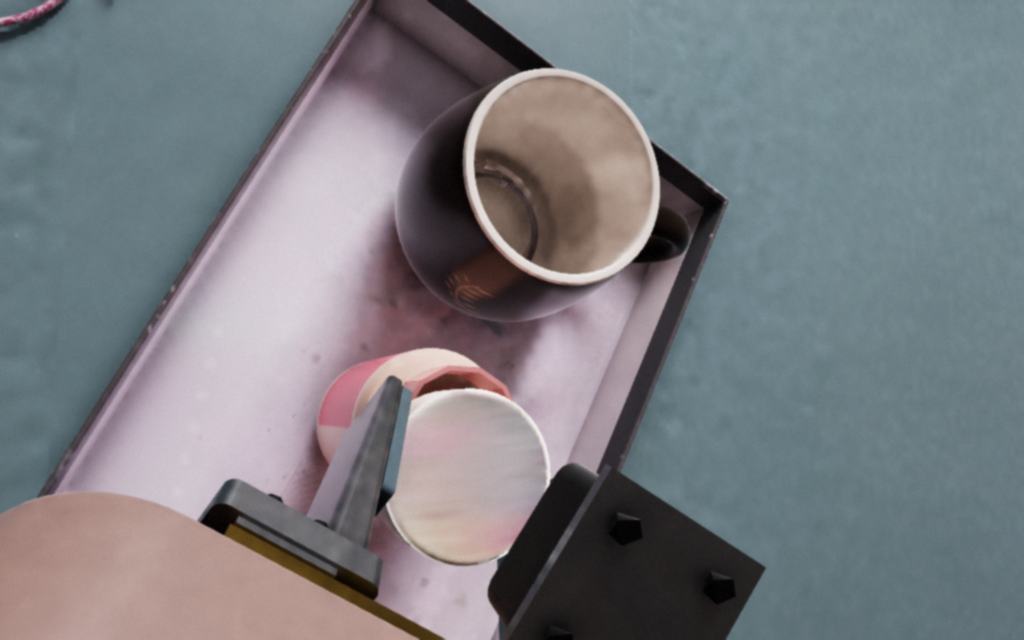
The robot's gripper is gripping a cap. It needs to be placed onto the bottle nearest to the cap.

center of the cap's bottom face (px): (448, 470)
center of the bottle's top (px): (462, 429)
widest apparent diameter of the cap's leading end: 164 px
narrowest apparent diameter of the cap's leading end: 152 px
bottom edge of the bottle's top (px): (452, 494)
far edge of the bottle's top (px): (520, 438)
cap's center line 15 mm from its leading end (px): (466, 475)
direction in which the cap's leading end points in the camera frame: [-0.37, 0.11, 0.92]
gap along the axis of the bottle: 9.9 mm
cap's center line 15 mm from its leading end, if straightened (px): (469, 475)
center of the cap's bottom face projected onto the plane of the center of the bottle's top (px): (436, 467)

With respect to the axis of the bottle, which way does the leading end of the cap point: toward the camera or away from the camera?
away

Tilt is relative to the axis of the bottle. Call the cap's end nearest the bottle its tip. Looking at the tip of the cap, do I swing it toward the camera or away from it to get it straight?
Toward

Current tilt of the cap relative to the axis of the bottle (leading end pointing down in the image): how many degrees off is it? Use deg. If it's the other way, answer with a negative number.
-0.4

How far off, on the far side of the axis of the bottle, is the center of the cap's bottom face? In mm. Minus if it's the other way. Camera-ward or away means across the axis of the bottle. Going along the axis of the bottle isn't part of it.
-5.7

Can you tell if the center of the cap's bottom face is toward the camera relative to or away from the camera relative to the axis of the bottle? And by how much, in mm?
toward, 5.7 mm

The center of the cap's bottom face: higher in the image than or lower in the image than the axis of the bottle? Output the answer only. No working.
lower
